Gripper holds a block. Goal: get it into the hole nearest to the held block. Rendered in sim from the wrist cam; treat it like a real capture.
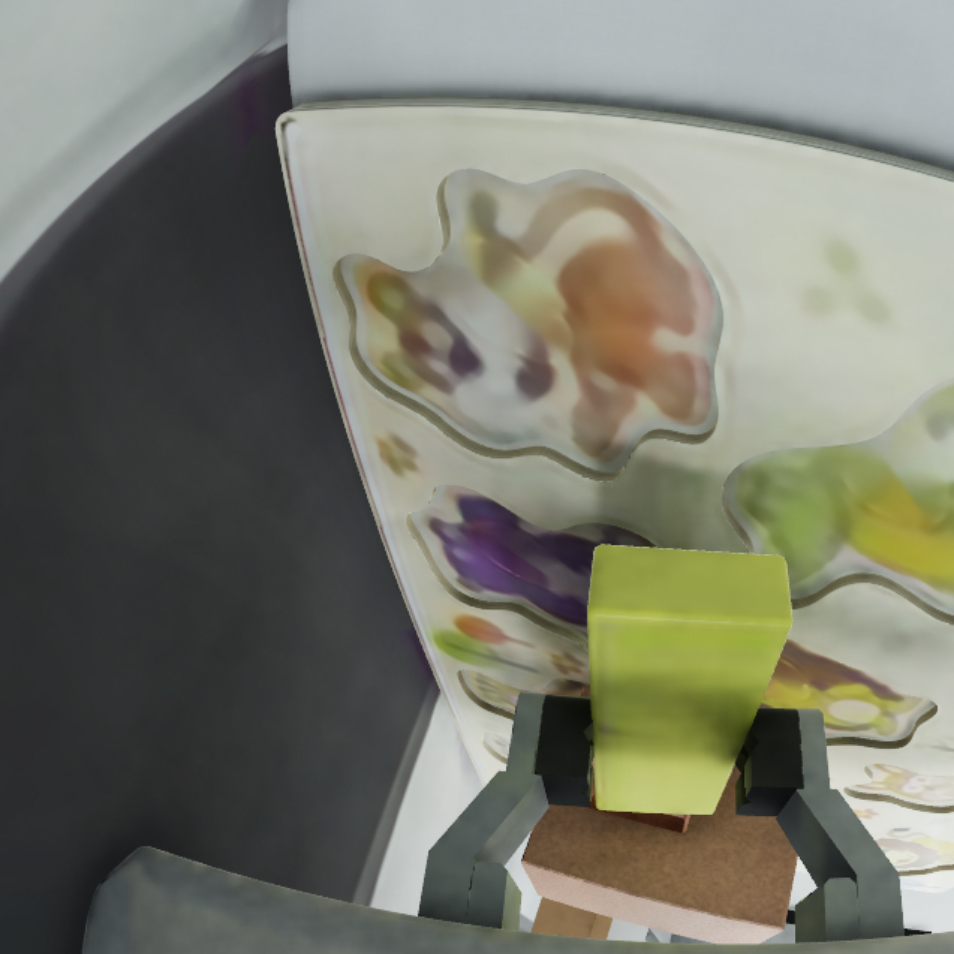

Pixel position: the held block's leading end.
(655, 789)
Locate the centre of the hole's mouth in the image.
(637, 796)
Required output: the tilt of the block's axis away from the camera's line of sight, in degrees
19.9°
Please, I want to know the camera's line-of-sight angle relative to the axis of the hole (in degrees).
18.2°
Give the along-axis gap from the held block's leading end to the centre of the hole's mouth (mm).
13.1 mm
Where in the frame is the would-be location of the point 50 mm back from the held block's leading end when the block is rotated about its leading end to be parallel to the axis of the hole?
(672, 706)
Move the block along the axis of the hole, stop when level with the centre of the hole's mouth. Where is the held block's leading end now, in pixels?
(652, 805)
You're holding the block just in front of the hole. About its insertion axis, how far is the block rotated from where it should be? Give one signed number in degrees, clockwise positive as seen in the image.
-13.1°
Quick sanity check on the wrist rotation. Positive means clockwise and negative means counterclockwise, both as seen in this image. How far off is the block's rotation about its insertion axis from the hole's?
-13.1°
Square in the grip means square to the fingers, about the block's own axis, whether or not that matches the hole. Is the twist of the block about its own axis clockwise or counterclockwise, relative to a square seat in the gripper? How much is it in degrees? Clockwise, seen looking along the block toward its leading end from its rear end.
counterclockwise, 0.7°
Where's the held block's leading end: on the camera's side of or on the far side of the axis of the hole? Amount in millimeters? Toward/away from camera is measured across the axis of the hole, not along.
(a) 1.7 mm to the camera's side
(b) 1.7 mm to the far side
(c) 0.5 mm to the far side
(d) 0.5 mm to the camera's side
a
